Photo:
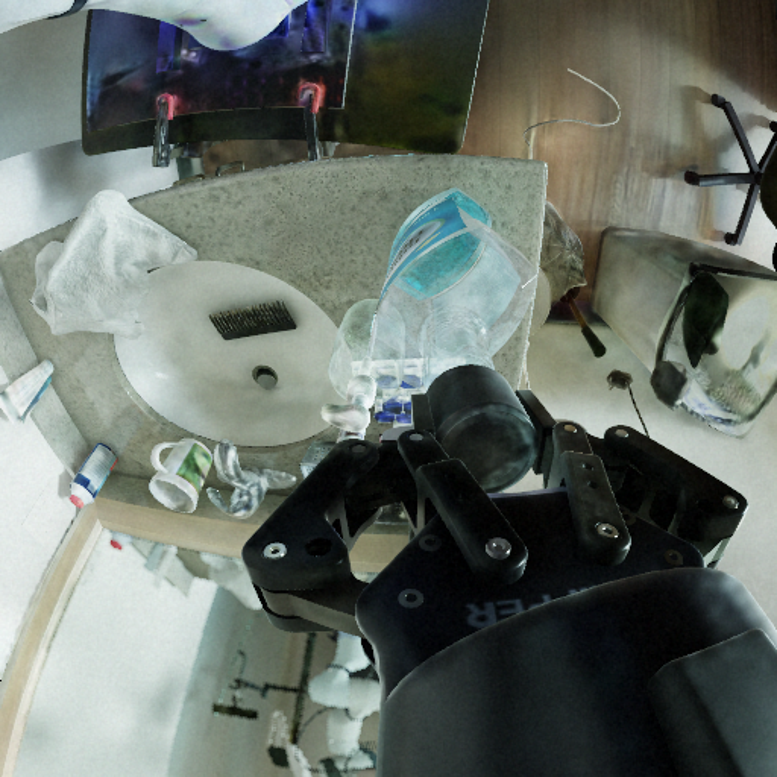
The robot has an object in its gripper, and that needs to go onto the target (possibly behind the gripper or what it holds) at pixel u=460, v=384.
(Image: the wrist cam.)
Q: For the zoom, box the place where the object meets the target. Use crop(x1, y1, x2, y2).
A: crop(360, 310, 560, 510)
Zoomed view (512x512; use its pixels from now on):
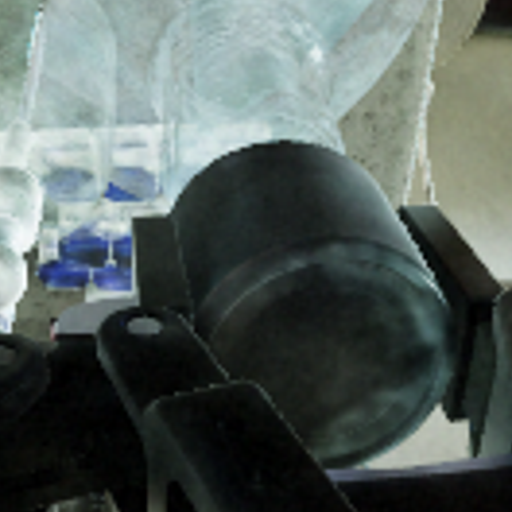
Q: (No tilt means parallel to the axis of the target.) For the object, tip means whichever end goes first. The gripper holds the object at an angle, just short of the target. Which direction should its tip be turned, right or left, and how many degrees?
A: Right, 6 degrees
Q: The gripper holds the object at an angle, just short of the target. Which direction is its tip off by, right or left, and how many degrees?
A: Left, 6 degrees
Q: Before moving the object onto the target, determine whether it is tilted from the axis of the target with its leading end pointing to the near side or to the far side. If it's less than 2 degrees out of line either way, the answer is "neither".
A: far side
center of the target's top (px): x=256, y=190
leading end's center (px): x=279, y=247
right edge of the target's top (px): x=346, y=177
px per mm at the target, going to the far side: 4.1
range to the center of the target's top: 19.0 cm
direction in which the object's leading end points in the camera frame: [0.02, -0.37, 0.93]
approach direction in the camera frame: [0.06, -0.61, 0.79]
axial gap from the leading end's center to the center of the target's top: 15.5 mm
